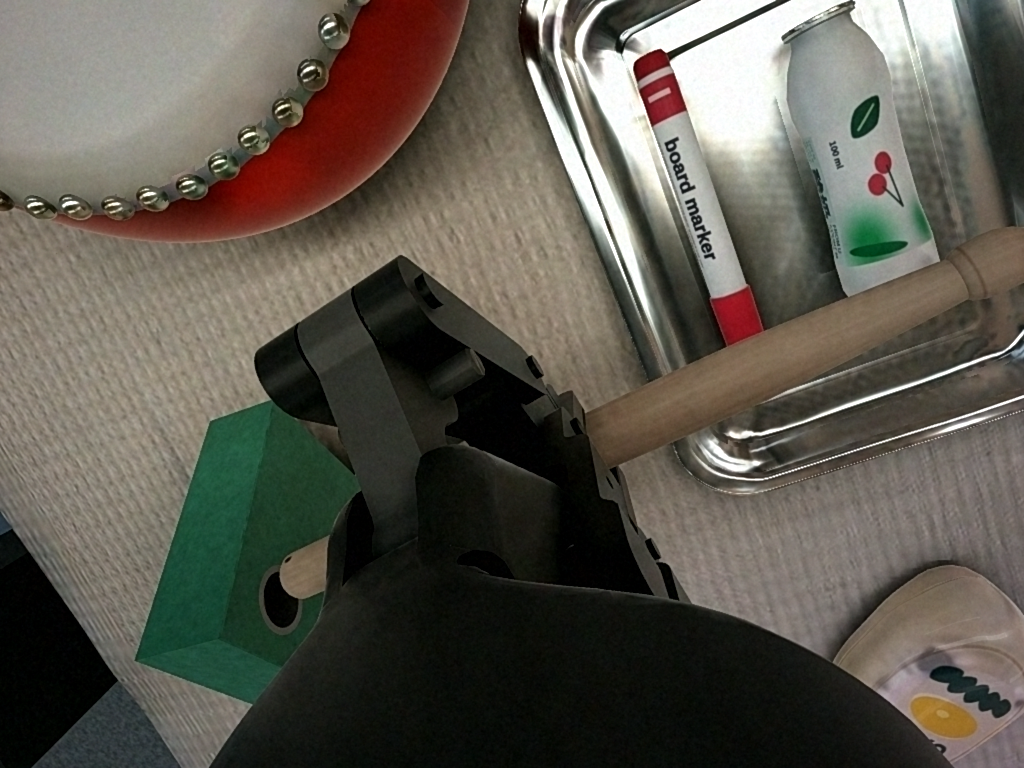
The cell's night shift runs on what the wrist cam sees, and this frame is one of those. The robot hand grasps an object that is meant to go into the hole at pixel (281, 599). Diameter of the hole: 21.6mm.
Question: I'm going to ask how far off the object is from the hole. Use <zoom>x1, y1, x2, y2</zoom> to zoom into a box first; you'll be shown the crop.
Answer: <zoom>120, 490, 360, 730</zoom>
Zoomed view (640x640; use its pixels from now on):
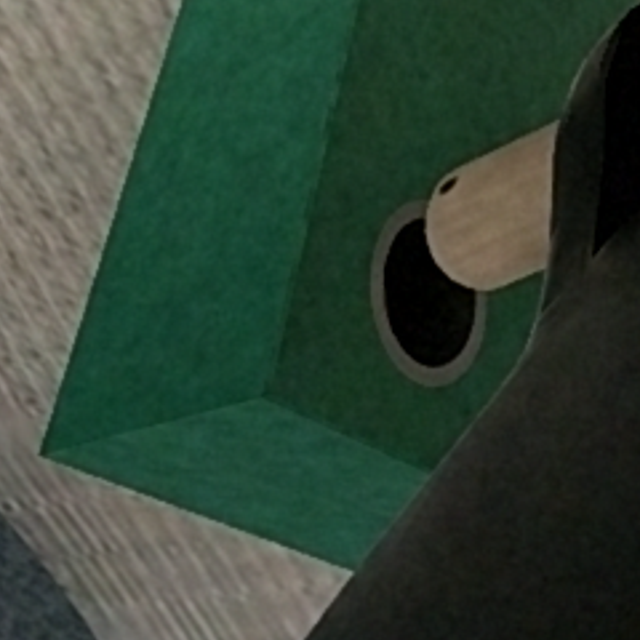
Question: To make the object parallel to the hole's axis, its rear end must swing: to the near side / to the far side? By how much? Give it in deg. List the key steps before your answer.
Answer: If it were straight, the object would be seen about 56° from end-on
It's seen about 42° from end-on
Its rear end leans 56 - 42 = 14° to the near side, so its leading end points to the far side
Answer: far side, 14°
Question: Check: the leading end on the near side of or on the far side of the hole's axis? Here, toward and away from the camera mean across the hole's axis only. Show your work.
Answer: Leading end at (470, 231), hole at (431, 291)
Gap along the axis ≈ 20.6 mm
Pushed straight in, it lands at (343, 266)
Its miss has a component of 82.9 px to the near side
Scale that way ≈ 4.62 px/mm
Offset = 82.9 / 4.62 = 17.9 mm
Answer: near side
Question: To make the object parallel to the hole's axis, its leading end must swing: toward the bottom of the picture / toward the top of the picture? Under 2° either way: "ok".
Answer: up
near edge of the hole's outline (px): (384, 305)
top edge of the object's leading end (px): (455, 172)
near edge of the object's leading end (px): (422, 245)
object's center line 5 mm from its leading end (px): (495, 220)
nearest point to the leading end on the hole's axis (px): (551, 258)
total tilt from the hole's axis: 15°
